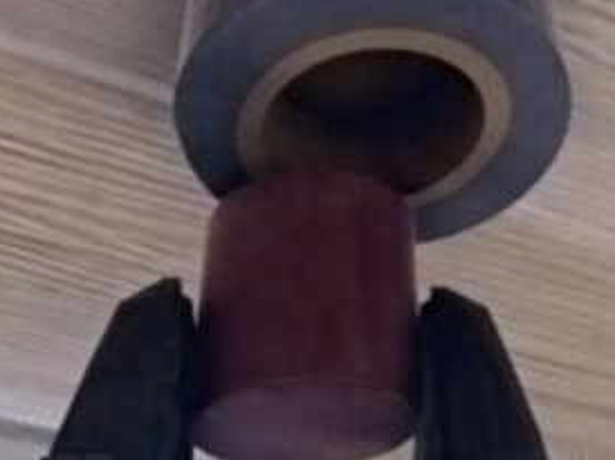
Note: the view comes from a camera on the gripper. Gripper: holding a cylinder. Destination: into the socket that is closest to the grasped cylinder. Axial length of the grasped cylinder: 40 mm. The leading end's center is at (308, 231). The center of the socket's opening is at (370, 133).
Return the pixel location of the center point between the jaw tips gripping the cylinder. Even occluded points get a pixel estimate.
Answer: (306, 325)
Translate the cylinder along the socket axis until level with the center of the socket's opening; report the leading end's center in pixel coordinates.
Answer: (309, 198)
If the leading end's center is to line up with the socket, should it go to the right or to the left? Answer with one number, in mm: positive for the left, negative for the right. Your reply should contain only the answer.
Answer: -11
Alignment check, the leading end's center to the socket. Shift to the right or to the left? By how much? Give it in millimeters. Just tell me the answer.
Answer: 11 mm right
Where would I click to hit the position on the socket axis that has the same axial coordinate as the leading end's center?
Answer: (371, 167)
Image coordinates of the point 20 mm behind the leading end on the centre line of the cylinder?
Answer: (306, 324)
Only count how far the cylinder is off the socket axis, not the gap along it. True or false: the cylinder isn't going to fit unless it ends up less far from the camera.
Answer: True
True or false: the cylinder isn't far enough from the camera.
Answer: False
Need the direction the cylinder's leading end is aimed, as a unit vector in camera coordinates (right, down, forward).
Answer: [0.02, -0.85, 0.53]
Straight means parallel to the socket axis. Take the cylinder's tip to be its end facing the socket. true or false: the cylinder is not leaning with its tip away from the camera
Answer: true
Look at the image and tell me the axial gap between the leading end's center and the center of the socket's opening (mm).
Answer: 8
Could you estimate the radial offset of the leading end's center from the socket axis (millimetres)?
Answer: 21
